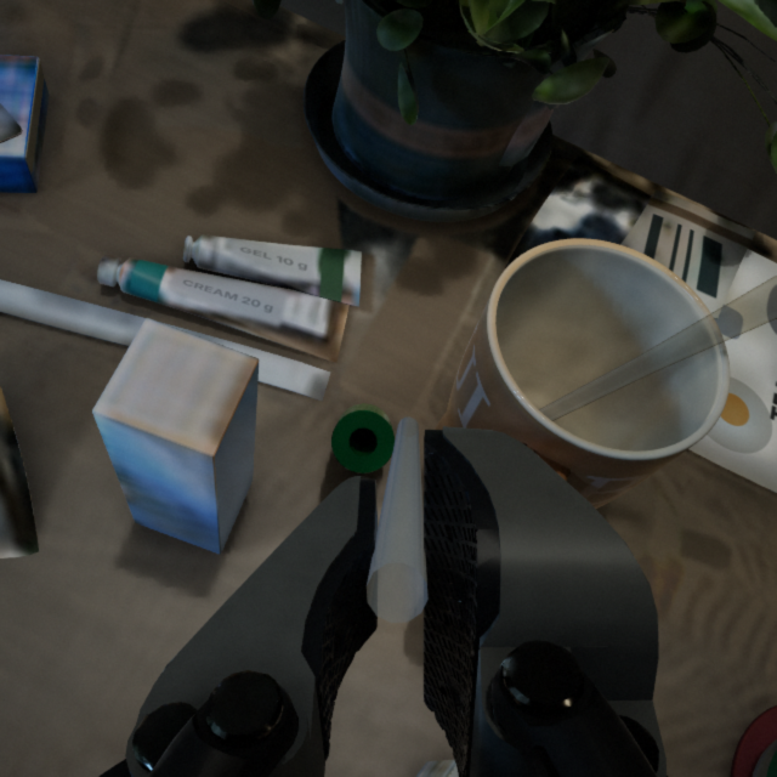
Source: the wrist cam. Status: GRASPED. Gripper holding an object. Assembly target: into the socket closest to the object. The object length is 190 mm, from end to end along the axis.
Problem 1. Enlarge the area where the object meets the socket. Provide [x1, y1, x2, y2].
[270, 330, 470, 530]
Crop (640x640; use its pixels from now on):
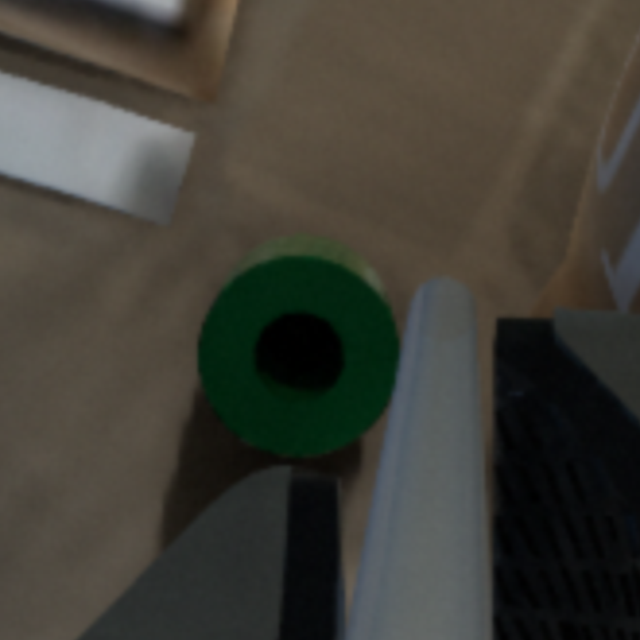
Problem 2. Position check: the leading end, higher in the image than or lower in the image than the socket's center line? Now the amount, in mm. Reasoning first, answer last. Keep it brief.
Leading end at (443, 309), socket at (298, 357)
Gap along the axis ≈ 28.3 mm
Pushed straight in, it lands at (433, 288)
Its miss has a component of 67.8 px up in the image
Scale that way ≈ 7.66 px/mm
Offset = 67.8 / 7.66 = 8.9 mm
So: 8.9 mm higher
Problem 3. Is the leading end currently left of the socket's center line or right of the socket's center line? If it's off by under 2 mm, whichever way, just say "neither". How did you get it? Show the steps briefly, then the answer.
Leading end at (443, 309), socket at (298, 357)
Gap along the axis ≈ 28.3 mm
Pushed straight in, it lands at (433, 288)
Its miss has a component of 134.5 px right
Scale that way ≈ 7.68 px/mm
Offset = 134.5 / 7.68 = 17.5 mm
So: right
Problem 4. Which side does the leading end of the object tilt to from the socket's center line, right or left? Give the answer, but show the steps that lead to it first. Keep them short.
Leading end at (443, 309)
50 mm back along its center line: (439, 365)
If it were straight, that would be at (467, 358)
The difference has a component of 28.1 px left
At about 10.25 px/mm, that's 28.1 / 10.25 = 2.7 mm
Its back end leans asin(2.7 / 50) = 3° that way, so its leading end points right
So: right
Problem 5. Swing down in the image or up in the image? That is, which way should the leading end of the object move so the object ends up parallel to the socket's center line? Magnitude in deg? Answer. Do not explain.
1 deg down
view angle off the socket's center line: 7 deg
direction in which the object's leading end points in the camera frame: [0.03, -0.06, 1.00]
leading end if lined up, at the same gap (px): (295, 384)
